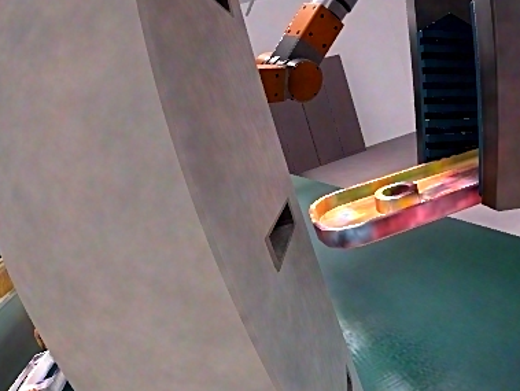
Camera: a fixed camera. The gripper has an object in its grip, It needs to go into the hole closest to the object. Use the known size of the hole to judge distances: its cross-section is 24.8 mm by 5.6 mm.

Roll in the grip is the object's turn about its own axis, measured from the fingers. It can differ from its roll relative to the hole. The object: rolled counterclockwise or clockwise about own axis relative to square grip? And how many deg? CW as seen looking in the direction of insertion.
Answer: counterclockwise, 5.1 deg

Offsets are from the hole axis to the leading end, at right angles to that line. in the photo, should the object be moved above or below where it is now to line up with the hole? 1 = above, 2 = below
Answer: 1

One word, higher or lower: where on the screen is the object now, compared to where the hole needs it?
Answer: lower

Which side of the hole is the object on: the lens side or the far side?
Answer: the far side

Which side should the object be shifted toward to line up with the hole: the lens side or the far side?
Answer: the lens side

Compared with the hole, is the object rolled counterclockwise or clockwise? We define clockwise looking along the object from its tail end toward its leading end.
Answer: counterclockwise

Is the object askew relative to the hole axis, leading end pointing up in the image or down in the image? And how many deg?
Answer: down, 2.8 deg

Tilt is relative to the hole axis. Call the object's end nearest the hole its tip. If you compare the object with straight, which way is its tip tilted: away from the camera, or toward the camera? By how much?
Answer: Toward the camera, 9.5 degrees

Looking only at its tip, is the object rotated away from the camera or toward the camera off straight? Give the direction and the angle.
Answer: Toward the camera, 9.5°
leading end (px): (314, 227)
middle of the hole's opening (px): (283, 229)
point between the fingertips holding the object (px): (489, 183)
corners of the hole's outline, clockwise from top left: (287, 201), (294, 223), (279, 265), (268, 236)
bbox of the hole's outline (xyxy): [268, 201, 294, 265]
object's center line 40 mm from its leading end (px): (471, 175)
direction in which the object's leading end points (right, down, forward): [-0.94, 0.31, -0.11]
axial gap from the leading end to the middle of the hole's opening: 5 mm
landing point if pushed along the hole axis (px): (290, 233)
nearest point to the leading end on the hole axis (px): (308, 222)
